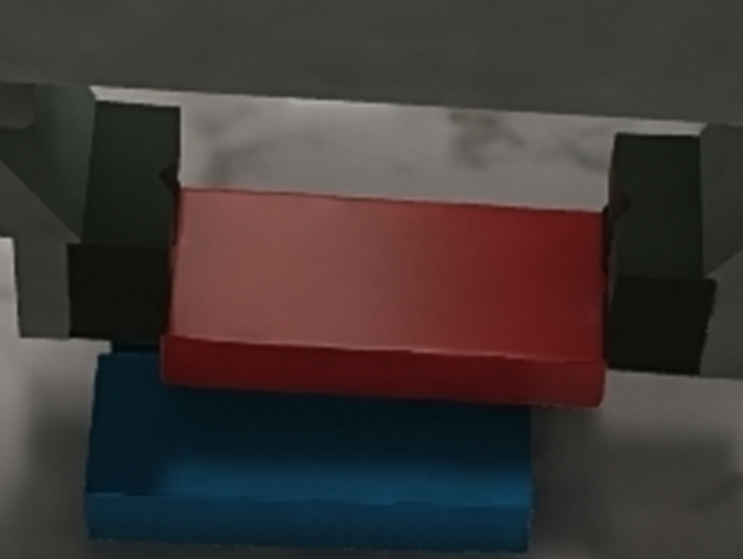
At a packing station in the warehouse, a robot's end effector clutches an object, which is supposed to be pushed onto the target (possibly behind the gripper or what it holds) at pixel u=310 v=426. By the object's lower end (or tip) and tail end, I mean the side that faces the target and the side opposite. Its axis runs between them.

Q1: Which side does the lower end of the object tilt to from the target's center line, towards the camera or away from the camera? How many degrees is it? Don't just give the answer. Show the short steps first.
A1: Lower end at (384, 319)
10 mm back along its center line: (389, 255)
If it were straight, that would be at (387, 244)
The difference has a component of 10.4 px towards the camera
At about 6.94 px/mm, that's 10.4 / 6.94 = 1.5 mm
Its tail end leans asin(1.5 / 10) = 9° that way, so its lower end points away from the camera
=> 9° away
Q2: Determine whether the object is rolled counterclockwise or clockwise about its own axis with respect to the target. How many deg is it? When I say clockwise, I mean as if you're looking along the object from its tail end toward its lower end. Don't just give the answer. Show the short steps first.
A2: Across its lower end, its midline runs from (166, 306) to (601, 332)
Matched to the target, that would run from (165, 309) to (601, 330)
So it's rolled about 1° clockwise
=> 1° clockwise
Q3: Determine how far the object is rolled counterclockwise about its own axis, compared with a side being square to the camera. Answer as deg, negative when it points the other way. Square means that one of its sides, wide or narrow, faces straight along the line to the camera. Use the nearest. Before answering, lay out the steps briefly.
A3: Across its lower end, its midline runs from (166, 306) to (601, 332)
Square to the camera, that would run from (166, 300) to (601, 339)
So it's rolled about 2° counterclockwise
=> 2
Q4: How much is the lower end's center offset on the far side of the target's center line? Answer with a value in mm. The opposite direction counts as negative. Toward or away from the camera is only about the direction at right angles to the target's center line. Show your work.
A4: Lower end at (384, 319), target at (310, 426)
Gap along the axis ≈ 4.7 mm
Pushed straight on, it lands at (382, 354)
Its miss has a component of 74.7 px away from the camera
Scale that way ≈ 7.07 px/mm
Offset = 74.7 / 7.07 = 10.6 mm
=> 10.6
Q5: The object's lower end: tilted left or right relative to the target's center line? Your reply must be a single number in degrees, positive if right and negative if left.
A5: -1
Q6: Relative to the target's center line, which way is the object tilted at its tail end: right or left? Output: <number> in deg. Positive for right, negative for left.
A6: 1
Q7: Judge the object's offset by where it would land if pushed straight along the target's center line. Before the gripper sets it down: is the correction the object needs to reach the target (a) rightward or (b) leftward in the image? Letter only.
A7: b
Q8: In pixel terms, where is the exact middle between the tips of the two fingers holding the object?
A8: (384, 313)
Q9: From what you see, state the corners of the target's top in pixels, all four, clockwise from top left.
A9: (95, 348), (531, 362), (535, 508), (80, 493)
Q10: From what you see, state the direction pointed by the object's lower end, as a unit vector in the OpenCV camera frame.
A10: [-0.05, 0.57, 0.82]
